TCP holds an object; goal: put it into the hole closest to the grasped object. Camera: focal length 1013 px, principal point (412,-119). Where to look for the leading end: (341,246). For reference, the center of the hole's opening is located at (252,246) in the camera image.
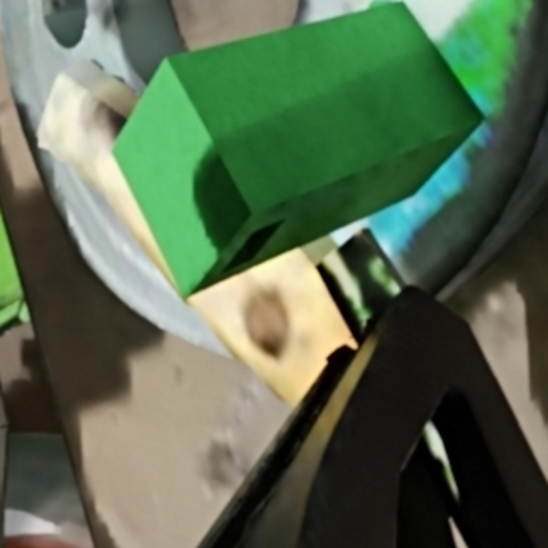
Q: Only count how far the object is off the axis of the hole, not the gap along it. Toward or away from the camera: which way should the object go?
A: Toward the camera
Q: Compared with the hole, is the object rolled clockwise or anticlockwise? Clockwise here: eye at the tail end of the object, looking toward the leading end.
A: Clockwise
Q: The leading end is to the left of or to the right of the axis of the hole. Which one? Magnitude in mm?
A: Right, 10.6 mm
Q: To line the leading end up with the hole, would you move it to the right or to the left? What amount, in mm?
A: Left, 10.6 mm
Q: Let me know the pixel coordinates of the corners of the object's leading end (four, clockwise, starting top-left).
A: (312,266), (359,228), (370,226), (324,264)
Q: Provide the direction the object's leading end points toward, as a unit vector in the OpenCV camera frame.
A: [-0.55, -0.72, 0.43]
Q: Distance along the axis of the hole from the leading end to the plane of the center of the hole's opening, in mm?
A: 4.5 mm
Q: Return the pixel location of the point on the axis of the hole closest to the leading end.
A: (268,275)
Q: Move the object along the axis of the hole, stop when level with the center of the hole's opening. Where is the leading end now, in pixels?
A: (326,220)
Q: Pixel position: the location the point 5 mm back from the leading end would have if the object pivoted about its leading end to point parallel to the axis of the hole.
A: (358,276)
